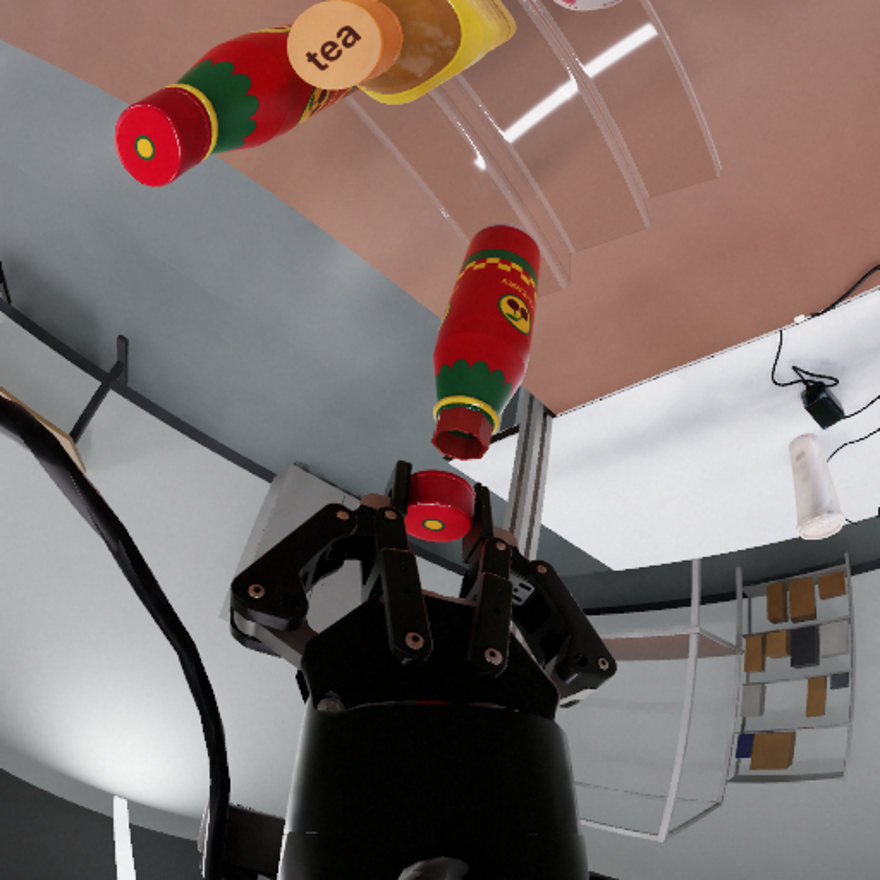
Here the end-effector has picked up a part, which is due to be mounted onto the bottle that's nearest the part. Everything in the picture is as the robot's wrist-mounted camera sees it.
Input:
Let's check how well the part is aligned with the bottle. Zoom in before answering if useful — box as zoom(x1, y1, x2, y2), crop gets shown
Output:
zoom(350, 360, 530, 540)
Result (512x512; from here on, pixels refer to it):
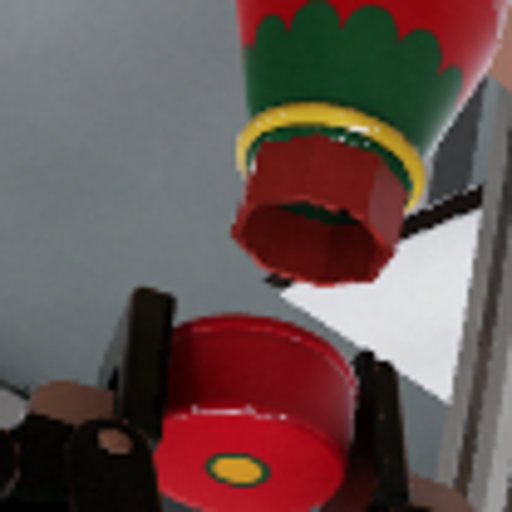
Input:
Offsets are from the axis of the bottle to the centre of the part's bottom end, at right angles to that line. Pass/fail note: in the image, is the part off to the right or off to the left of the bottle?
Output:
Off to the left
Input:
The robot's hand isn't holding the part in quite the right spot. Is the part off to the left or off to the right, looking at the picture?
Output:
It's off to the left.
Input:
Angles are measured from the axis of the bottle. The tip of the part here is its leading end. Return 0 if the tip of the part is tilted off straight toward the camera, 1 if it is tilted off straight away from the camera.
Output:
1
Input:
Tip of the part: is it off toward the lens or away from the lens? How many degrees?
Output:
Away from the lens, 10°
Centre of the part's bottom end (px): (250, 375)
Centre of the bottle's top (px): (311, 244)
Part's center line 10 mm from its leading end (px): (243, 424)
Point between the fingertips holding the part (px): (249, 363)
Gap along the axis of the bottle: 27.9 mm
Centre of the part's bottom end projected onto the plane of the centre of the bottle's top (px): (286, 239)
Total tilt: 12°
